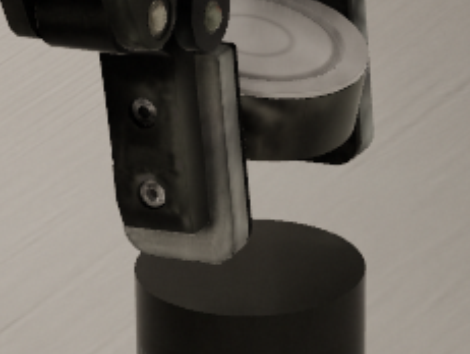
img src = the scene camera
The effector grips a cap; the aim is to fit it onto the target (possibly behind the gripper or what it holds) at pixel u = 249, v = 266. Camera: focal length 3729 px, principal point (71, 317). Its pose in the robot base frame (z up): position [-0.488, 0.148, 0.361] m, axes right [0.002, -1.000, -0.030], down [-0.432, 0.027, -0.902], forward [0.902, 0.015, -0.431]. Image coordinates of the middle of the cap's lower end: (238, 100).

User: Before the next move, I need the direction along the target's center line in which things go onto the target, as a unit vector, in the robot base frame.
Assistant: [0.00, 0.00, -1.00]
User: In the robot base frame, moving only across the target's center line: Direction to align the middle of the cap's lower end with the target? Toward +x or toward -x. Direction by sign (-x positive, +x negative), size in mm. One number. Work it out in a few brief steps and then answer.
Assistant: Move to the right ≈ 1.7 mm, along [-0.04, -1.00, 0.00]
Move away from the viewer ≈ 0.1 mm, along [1.00, -0.04, 0.00]
x: 1.7 × -0.04 + 0.1 × 1.0 = 0.0 mm
Final answer: 0.0
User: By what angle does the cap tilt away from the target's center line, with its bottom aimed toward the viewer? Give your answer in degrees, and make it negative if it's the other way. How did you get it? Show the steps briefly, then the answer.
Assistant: If it were straight, the cap would be seen about 68° from end-on
It's seen about 62° from end-on
Its tail end leans 68 - 62 = 6° toward the viewer, so its bottom points away from the viewer
Final answer: -6
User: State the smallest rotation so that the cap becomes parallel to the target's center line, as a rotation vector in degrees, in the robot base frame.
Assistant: [-10, 7, 0]
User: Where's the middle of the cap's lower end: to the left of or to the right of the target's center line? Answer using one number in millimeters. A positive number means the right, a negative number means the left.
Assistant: -1.7
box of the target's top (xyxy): [135, 218, 365, 315]
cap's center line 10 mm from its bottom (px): (248, 49)
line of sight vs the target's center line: 65°
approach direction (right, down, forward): [0.03, 0.90, 0.43]
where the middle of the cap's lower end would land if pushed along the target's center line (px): (240, 266)
